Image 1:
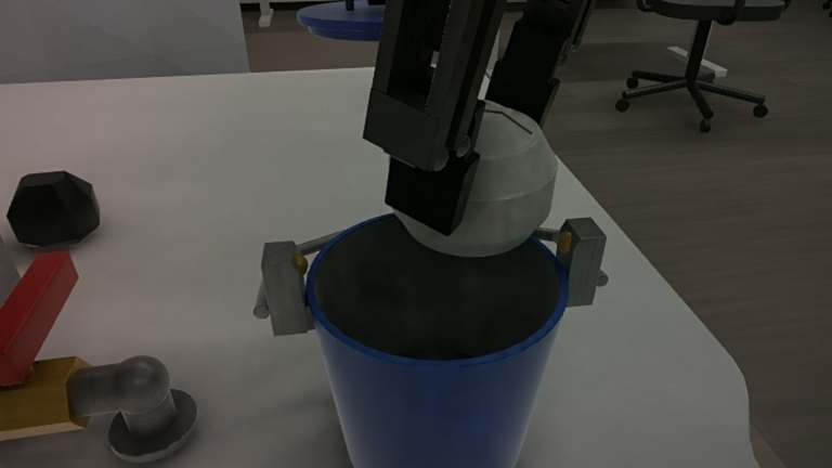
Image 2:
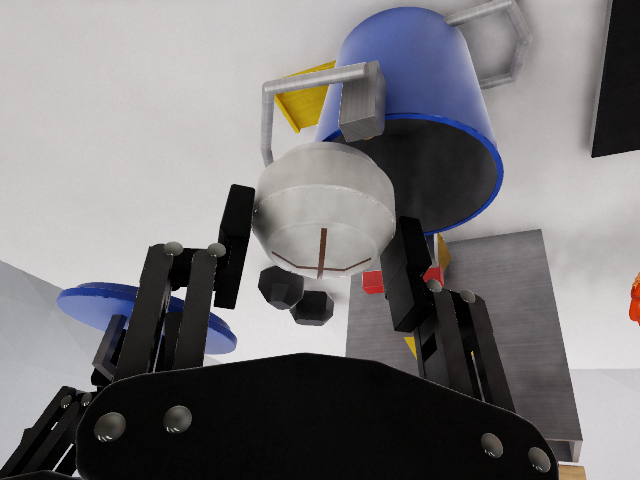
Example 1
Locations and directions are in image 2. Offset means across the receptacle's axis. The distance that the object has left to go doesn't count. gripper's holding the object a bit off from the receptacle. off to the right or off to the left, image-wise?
to the left
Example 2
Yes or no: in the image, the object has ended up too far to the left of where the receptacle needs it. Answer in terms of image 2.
Yes
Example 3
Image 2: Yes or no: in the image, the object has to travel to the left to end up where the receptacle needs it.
No
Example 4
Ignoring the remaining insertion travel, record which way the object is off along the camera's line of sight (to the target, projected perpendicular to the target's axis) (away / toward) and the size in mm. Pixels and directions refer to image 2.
Toward, 4.3 mm
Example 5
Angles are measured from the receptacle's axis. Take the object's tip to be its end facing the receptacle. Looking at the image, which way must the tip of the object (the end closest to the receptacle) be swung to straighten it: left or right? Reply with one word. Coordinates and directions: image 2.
right
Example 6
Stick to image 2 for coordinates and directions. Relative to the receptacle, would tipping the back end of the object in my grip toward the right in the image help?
No
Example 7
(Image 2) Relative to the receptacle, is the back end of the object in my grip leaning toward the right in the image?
Yes
